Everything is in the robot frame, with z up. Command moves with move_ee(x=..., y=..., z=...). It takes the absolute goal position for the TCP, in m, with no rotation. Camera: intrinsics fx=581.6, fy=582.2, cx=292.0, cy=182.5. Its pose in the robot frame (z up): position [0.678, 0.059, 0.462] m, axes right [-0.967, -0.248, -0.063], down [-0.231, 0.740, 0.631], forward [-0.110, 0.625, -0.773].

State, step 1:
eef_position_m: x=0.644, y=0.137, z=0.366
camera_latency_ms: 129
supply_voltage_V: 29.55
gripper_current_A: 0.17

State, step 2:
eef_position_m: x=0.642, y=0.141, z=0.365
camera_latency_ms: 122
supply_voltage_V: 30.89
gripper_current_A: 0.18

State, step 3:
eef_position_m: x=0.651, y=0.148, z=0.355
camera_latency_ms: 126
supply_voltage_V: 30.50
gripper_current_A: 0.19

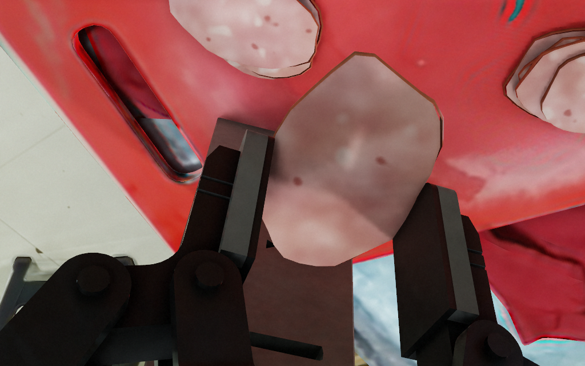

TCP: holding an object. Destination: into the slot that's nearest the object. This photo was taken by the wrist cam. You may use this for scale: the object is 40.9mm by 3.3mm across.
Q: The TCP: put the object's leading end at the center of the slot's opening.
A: move_ee(x=0.657, y=0.185, z=0.357)
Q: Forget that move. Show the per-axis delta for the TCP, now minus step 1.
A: x=0.007, y=0.011, z=-0.011
